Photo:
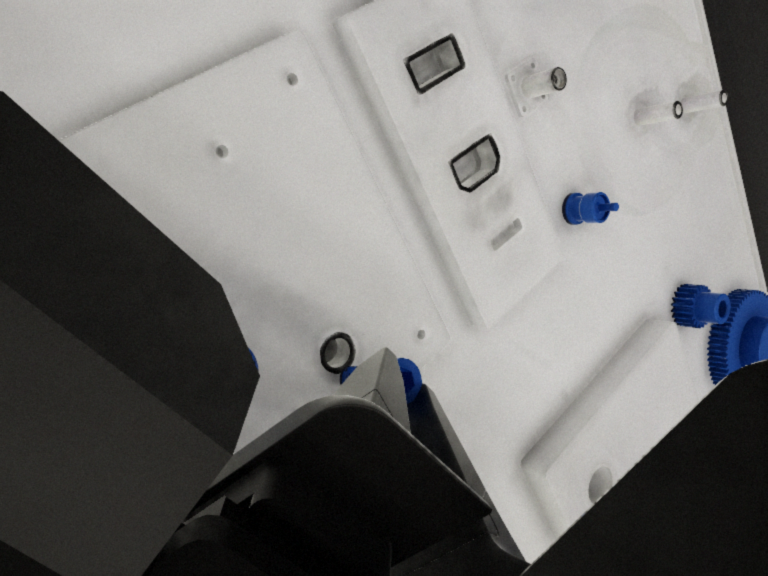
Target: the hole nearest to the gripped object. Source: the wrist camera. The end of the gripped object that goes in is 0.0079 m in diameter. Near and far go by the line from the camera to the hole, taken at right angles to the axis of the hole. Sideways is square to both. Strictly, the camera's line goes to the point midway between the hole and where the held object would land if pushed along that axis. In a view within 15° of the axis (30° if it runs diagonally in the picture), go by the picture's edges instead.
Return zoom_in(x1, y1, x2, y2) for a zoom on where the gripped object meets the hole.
zoom_in(260, 310, 390, 440)
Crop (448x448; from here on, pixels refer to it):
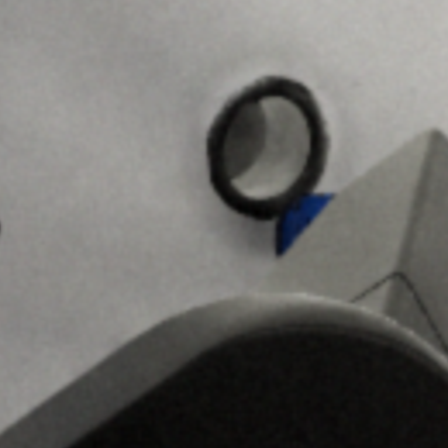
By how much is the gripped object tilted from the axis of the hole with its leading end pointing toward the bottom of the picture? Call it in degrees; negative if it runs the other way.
10
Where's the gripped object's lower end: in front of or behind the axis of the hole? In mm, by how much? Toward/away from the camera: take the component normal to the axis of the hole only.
behind, 4.7 mm
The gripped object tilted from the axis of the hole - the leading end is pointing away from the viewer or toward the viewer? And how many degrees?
away, 4°
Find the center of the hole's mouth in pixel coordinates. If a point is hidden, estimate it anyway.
(269, 148)
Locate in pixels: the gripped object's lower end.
(312, 239)
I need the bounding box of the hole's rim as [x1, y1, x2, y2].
[223, 97, 313, 199]
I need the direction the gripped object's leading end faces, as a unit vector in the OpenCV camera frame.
[-0.55, 0.11, 0.83]
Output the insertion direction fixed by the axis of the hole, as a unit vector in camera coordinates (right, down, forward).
[-0.56, -0.07, 0.83]
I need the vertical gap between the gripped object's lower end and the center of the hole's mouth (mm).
4.6 mm
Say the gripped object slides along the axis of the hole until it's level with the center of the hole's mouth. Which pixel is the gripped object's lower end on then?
(286, 228)
